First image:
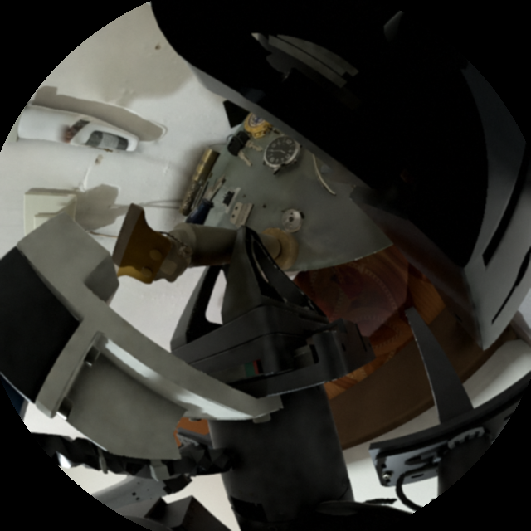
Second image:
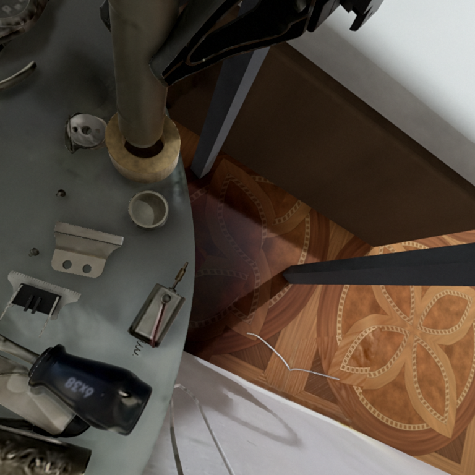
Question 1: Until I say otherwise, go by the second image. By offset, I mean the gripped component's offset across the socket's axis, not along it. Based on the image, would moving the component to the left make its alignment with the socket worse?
Yes
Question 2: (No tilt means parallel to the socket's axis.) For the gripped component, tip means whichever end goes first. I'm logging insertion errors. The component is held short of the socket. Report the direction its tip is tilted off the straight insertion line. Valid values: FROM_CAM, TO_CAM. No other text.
TO_CAM
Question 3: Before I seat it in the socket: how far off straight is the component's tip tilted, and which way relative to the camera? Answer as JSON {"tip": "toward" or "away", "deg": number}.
{"tip": "toward", "deg": 8}
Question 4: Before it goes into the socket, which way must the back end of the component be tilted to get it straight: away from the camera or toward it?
The back end must be tilted 8° toward the camera.
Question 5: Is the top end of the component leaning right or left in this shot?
Right.
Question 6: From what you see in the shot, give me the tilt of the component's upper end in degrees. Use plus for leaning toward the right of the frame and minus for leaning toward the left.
4°
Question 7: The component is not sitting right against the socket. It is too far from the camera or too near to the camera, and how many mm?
Too far from the camera, by 1.8 mm.
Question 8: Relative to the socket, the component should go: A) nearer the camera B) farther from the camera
A
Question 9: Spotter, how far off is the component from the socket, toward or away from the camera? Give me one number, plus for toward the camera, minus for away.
-1.8 mm
